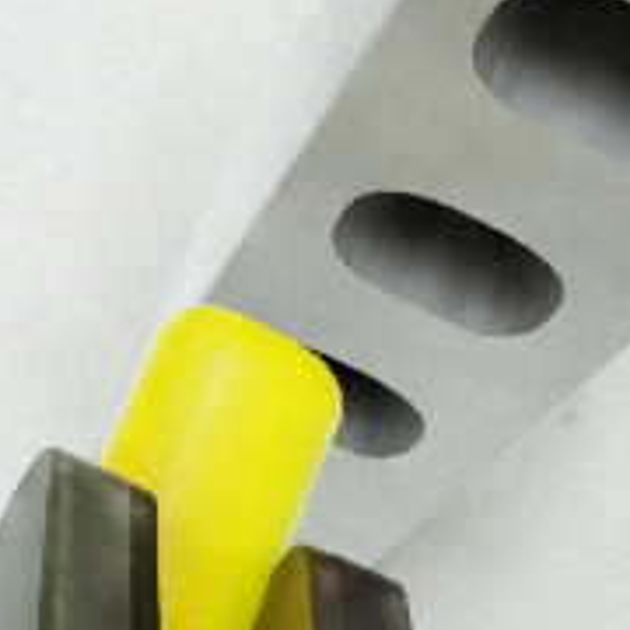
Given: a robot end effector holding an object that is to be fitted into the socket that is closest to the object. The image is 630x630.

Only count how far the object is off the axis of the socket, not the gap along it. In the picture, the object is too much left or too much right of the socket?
Too much left
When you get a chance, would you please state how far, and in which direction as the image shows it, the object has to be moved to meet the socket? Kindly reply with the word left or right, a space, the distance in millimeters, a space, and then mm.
right 8.8 mm
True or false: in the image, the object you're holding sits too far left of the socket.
True
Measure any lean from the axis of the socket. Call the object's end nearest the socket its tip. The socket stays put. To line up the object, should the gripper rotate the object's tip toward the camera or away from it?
Rotate the tip 10° away from the camera.
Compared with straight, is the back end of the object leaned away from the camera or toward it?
Away from the camera
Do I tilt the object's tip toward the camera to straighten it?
No.
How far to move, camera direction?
2.2 mm toward the camera.
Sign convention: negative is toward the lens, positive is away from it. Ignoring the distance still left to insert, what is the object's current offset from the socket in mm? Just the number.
2.2
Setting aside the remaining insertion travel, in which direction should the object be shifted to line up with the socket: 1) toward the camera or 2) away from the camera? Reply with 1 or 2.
1
